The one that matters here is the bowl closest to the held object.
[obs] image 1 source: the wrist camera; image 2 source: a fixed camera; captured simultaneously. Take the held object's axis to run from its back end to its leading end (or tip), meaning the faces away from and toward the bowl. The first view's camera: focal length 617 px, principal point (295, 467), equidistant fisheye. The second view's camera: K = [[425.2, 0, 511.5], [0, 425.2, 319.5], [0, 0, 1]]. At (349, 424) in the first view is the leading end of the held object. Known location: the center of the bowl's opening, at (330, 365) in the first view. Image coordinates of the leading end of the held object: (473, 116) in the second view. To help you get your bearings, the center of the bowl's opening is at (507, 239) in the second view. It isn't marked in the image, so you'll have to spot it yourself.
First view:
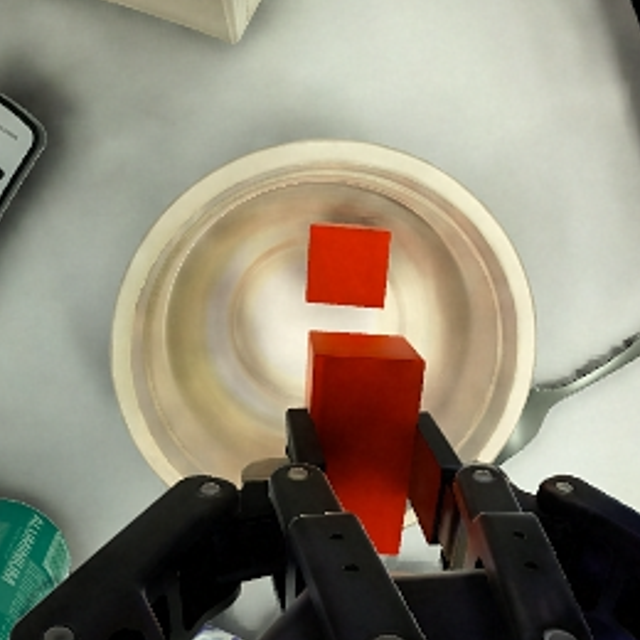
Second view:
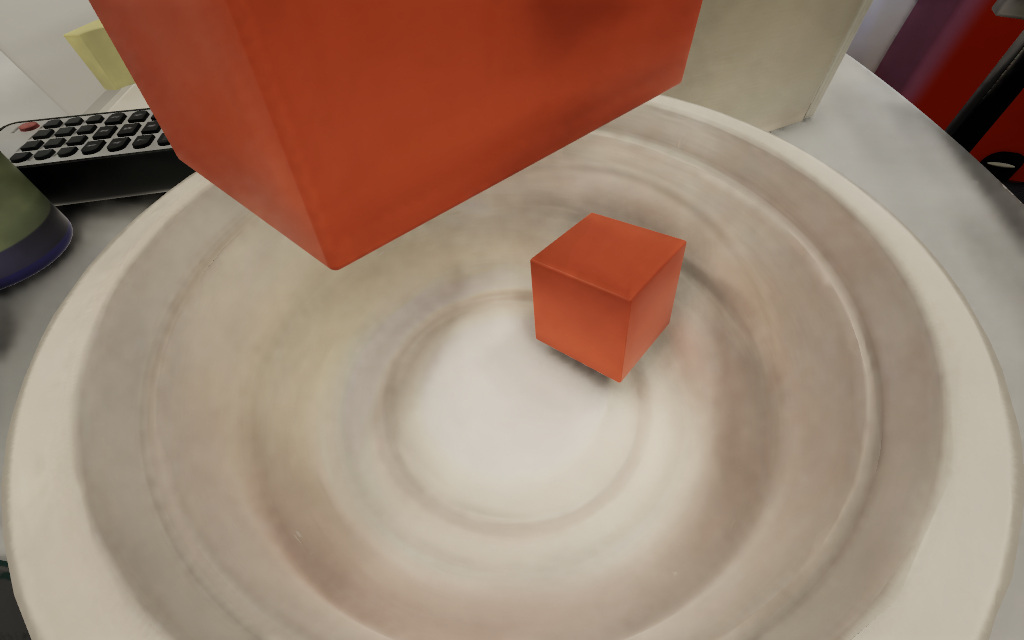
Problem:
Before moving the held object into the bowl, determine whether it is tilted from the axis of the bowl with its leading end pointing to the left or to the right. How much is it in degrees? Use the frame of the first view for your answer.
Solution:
1 degree right
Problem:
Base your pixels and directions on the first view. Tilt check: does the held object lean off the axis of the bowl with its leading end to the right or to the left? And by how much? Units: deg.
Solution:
1 degree right
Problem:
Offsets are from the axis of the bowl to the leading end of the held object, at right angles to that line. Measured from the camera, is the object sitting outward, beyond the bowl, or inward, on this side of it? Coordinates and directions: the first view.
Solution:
Outward
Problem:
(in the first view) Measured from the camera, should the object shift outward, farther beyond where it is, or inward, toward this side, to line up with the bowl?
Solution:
Inward
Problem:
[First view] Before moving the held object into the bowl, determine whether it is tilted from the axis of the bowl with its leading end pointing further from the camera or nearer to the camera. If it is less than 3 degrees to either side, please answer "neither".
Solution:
Further
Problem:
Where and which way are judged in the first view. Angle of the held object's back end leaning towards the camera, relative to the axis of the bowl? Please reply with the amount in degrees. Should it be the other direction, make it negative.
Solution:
5
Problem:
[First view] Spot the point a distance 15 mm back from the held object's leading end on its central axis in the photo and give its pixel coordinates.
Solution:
(354, 443)
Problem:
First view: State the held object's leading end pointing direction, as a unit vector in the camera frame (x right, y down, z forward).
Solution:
[-0.03, -0.42, 0.91]
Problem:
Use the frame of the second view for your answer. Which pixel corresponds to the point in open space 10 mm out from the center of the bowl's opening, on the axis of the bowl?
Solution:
(506, 193)
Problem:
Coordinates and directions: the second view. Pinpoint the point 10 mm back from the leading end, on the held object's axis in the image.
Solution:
(467, 22)
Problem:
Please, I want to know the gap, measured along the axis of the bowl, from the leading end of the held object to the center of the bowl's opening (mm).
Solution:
27.7
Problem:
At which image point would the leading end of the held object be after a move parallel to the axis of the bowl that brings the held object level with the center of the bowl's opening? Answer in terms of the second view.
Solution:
(486, 274)
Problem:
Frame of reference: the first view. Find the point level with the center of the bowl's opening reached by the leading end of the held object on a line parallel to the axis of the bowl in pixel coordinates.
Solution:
(338, 391)
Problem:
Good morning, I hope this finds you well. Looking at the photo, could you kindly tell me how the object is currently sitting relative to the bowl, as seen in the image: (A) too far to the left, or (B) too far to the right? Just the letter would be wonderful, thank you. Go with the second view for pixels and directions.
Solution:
A
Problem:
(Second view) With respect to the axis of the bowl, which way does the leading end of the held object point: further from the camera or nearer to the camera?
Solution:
Nearer
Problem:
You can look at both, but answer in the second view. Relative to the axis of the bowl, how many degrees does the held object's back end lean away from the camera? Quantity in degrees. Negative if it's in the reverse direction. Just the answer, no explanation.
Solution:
4
